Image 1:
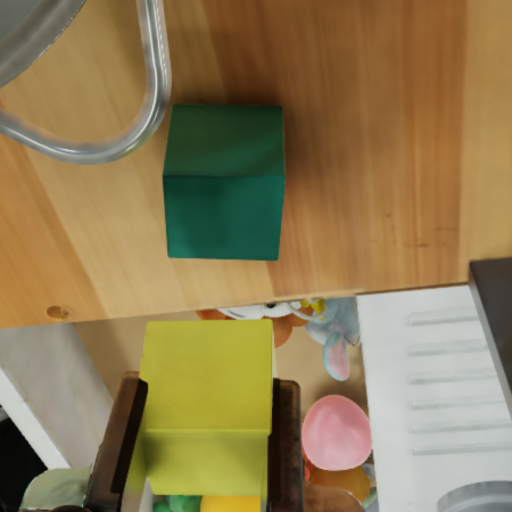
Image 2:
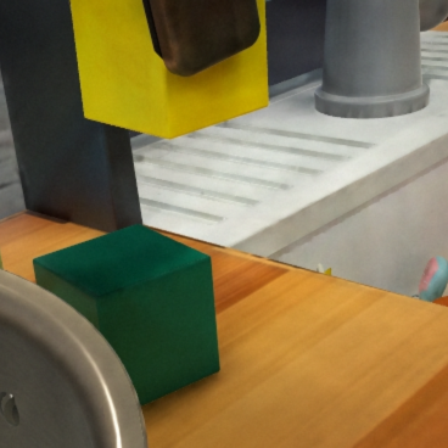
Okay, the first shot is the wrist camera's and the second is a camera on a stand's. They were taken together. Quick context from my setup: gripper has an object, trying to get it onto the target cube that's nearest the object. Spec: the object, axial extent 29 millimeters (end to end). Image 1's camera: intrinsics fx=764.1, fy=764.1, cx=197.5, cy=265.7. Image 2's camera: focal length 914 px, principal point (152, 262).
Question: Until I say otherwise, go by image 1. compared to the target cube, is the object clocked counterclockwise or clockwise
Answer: counterclockwise
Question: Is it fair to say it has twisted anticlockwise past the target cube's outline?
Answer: Yes
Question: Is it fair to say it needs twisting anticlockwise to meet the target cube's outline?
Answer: No
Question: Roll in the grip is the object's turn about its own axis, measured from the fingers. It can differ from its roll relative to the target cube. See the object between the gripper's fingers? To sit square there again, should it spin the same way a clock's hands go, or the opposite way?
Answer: It should spin the same way as a clock's hands, by 7°.
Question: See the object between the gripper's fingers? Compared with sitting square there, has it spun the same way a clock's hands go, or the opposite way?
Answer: It has spun the opposite way to a clock's hands, by 7°.
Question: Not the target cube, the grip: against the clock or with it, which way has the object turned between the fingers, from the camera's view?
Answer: against
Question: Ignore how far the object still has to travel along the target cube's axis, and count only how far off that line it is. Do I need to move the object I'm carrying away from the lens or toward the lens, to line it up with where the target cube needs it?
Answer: I need to move it toward the lens.
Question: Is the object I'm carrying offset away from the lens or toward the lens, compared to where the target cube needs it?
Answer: It's offset away from the lens.
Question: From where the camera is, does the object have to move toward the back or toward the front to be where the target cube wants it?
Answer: front
